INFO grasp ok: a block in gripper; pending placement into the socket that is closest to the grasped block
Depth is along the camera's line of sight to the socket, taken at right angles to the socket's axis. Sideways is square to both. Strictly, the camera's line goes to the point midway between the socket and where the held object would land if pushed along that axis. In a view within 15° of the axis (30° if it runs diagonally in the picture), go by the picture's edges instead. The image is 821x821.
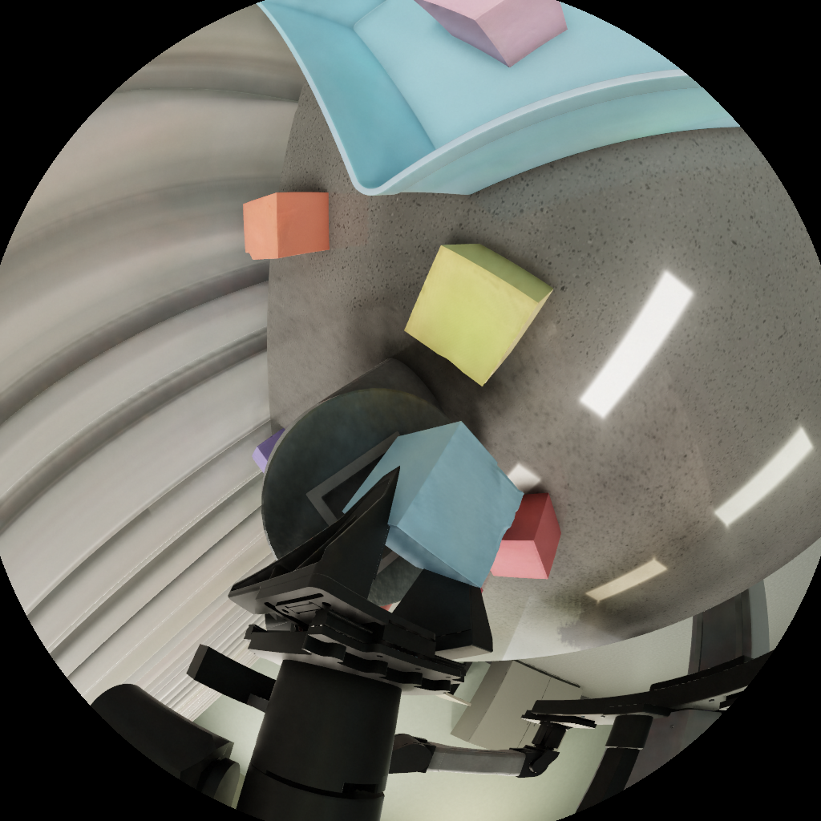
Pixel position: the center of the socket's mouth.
(383, 507)
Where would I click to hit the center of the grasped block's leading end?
(405, 503)
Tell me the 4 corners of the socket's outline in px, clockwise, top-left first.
(321, 497), (394, 444), (436, 514), (374, 565)
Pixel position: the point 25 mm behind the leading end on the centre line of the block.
(429, 505)
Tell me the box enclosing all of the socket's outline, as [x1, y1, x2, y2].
[321, 444, 436, 565]
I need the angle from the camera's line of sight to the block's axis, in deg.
33°
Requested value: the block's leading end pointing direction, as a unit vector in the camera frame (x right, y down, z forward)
[-0.56, 0.20, 0.80]
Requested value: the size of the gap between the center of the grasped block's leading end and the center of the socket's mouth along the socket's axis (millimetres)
18.2 mm
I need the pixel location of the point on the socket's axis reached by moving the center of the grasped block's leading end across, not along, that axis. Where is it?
(394, 515)
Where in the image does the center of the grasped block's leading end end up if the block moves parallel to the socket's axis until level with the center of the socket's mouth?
(394, 497)
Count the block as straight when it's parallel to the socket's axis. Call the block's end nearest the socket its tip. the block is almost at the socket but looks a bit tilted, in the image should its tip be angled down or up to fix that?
its tip should be angled up.
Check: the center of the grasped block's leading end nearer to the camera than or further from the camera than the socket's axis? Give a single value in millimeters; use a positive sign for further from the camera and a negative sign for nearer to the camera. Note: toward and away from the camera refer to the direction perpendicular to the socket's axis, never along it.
2.4
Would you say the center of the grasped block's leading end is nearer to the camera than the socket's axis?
No
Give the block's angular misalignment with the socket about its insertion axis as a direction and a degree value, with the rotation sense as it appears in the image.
anticlockwise 14 deg
